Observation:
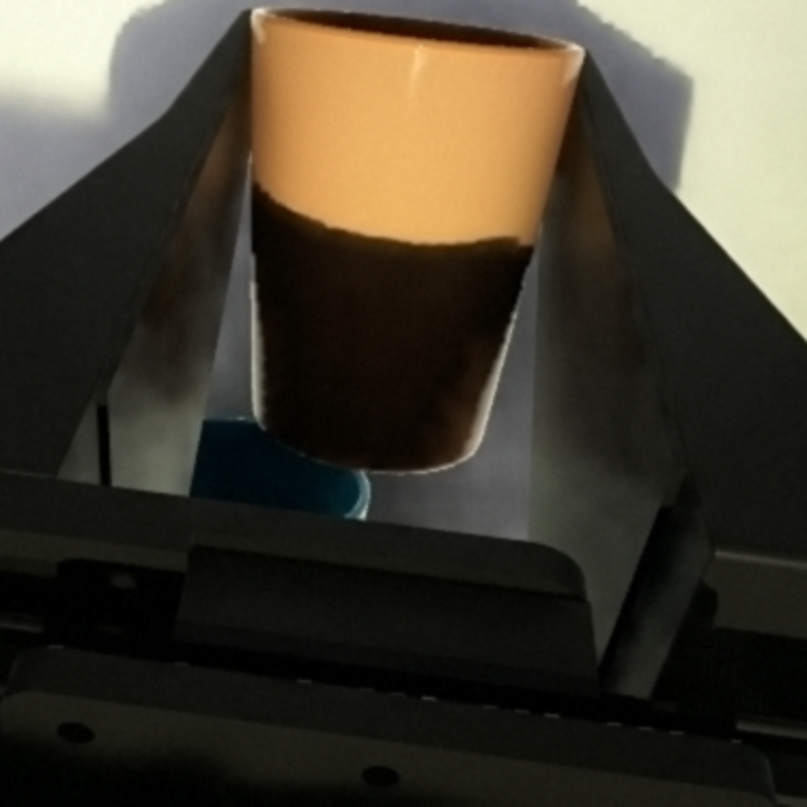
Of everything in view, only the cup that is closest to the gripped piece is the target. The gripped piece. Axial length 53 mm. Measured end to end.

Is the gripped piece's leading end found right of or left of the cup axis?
right
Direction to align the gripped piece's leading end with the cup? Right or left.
left
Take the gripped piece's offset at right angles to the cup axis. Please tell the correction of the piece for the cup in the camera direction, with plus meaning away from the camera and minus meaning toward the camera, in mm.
+24.1 mm
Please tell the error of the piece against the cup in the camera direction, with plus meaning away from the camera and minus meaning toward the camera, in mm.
-24.1 mm
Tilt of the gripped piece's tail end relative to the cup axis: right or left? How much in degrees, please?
1° left
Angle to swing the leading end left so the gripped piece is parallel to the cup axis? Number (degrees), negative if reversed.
+1
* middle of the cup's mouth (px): (240, 472)
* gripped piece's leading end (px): (366, 425)
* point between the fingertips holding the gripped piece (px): (418, 69)
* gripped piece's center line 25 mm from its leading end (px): (389, 243)
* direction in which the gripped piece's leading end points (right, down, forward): [-0.11, 0.97, 0.20]
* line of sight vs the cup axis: 64°
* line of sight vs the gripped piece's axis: 67°
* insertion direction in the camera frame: [-0.12, 0.97, 0.21]
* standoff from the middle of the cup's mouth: 21.0 mm
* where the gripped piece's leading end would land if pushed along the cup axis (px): (346, 568)
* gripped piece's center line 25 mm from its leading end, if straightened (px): (391, 244)
